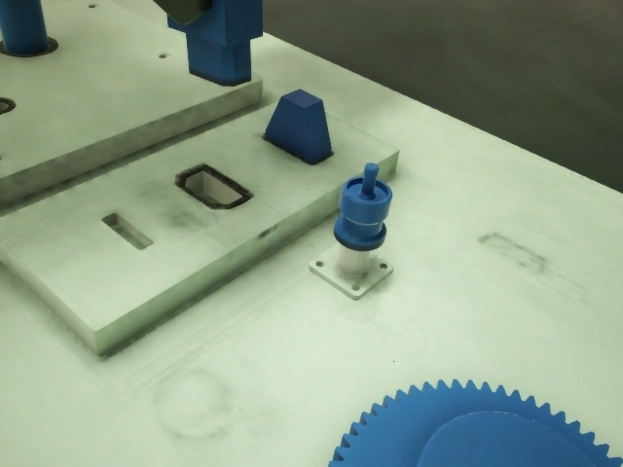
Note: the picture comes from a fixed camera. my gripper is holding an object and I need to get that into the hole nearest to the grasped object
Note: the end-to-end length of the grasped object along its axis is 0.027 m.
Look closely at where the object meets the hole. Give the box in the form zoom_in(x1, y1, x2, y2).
zoom_in(50, 0, 380, 330)
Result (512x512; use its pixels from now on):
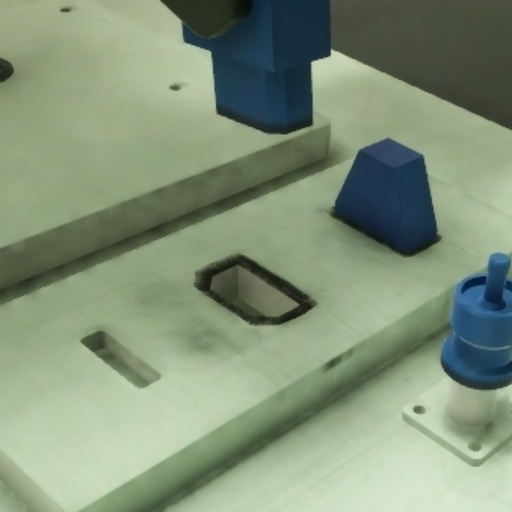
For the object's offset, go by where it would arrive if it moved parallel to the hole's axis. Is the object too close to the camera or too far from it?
Too close
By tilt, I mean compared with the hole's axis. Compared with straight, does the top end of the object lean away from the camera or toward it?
away
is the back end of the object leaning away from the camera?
yes
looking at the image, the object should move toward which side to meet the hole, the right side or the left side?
the left side
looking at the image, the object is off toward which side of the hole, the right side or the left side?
the right side
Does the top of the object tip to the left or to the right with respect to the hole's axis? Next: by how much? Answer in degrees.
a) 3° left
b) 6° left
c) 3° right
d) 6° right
a
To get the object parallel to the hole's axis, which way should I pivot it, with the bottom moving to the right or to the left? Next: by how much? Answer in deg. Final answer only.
left, 3°
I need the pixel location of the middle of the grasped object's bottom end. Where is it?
(260, 117)
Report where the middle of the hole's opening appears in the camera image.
(250, 291)
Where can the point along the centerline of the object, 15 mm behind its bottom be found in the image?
(254, 21)
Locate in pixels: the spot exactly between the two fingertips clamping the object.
(272, 19)
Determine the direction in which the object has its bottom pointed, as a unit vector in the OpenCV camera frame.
[-0.03, 0.83, 0.56]
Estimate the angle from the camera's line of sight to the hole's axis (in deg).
55°
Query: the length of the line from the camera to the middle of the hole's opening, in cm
17.7 cm
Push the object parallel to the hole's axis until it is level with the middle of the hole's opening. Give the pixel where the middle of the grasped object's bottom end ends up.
(261, 298)
